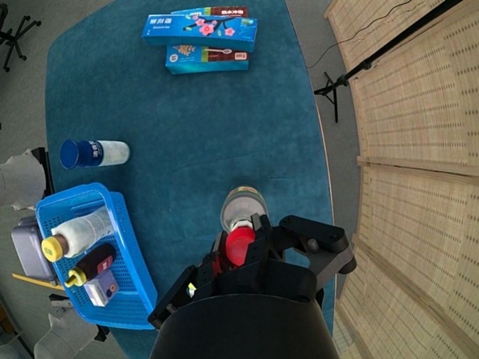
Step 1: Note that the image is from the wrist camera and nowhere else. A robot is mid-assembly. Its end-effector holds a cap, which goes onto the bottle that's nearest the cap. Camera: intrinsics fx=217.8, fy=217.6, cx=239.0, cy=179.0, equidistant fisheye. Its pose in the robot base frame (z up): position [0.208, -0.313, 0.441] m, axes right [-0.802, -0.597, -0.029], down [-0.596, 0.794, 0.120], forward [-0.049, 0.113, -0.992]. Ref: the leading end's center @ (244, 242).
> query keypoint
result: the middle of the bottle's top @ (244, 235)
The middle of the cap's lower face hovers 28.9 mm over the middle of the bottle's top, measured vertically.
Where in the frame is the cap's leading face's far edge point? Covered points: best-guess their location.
(243, 257)
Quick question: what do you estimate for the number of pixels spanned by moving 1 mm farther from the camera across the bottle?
0.9
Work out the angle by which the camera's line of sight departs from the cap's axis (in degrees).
29°
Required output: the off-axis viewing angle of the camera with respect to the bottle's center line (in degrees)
22°
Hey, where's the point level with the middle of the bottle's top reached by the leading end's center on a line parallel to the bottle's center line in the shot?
(244, 231)
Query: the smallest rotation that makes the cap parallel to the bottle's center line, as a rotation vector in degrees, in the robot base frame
[4, 4, 0]
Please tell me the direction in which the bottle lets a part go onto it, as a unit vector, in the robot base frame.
[0.00, 0.00, -1.00]
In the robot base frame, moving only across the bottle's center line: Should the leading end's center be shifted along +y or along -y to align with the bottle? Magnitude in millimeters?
+y, 4 mm
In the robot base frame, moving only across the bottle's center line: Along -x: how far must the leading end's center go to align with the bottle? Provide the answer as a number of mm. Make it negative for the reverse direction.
+3
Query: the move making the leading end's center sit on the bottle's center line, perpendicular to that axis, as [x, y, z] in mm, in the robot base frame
[-2.6, 4.0, 0.0]
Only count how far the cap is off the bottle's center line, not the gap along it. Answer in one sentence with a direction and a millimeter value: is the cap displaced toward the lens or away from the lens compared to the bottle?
It is displaced 5 mm toward the lens.
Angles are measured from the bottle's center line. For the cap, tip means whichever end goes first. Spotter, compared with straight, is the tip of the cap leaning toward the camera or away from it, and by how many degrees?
Toward the camera, 6°
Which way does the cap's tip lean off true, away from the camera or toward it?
Toward
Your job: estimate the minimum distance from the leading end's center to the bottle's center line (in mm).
5 mm
